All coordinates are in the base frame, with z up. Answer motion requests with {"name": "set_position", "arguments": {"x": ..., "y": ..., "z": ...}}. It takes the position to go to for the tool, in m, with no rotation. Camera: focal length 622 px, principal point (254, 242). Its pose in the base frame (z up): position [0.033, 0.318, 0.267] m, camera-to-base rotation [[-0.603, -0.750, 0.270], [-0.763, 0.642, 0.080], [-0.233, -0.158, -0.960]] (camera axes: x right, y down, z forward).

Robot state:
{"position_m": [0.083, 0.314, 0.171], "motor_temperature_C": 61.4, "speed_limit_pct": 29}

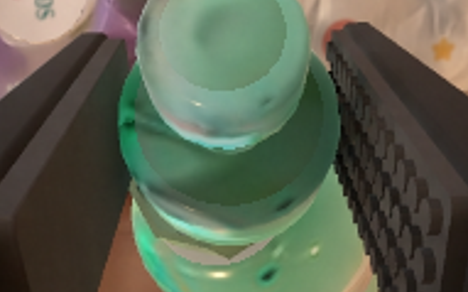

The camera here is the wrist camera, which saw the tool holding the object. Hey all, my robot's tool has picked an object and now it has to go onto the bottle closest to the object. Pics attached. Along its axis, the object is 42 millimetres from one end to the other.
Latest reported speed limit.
29%

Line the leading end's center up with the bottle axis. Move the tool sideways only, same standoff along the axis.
{"name": "set_position", "arguments": {"x": 0.086, "y": 0.321, "z": 0.171}}

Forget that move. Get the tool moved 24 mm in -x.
{"name": "set_position", "arguments": {"x": 0.059, "y": 0.314, "z": 0.171}}
